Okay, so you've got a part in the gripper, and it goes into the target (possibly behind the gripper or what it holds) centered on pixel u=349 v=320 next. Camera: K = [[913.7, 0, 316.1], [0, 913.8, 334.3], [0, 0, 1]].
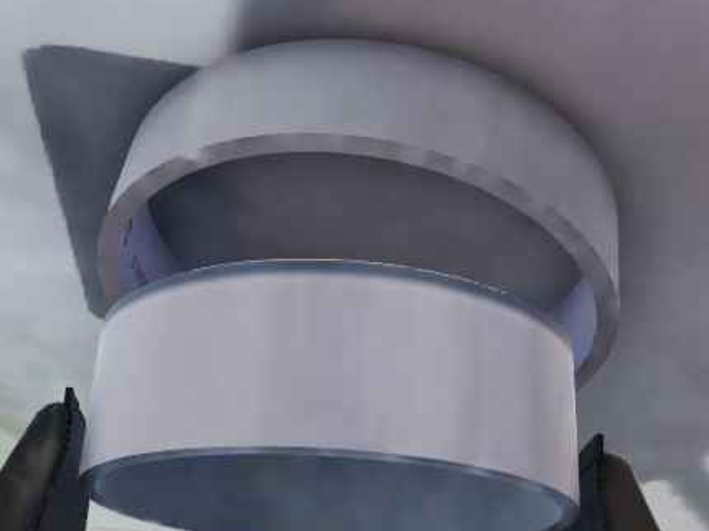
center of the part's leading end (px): [334, 359]
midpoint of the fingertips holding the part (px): [329, 447]
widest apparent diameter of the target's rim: 483 px
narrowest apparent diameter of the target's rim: 268 px
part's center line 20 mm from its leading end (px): [326, 511]
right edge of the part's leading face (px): [562, 375]
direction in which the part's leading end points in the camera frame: [0.06, -0.93, 0.37]
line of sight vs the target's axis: 57.2°
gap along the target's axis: 10.0 mm
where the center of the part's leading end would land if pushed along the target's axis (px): [345, 297]
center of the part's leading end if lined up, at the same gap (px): [338, 380]
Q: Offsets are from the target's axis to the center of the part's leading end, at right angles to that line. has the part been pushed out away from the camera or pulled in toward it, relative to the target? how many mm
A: pulled in toward the camera, 5.5 mm
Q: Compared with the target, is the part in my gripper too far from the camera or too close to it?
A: It's too close to the camera.
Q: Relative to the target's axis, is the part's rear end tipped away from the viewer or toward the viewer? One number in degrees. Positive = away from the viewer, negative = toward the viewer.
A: 10.2
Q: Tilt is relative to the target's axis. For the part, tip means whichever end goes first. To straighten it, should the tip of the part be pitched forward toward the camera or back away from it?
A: The tip should be pitched back away from the camera.
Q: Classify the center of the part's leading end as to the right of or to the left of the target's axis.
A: left
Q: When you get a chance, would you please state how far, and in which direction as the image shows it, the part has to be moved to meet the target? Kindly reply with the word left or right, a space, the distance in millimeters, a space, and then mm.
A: right 1.0 mm
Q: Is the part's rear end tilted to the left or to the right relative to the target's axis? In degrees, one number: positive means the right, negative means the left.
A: 6.4
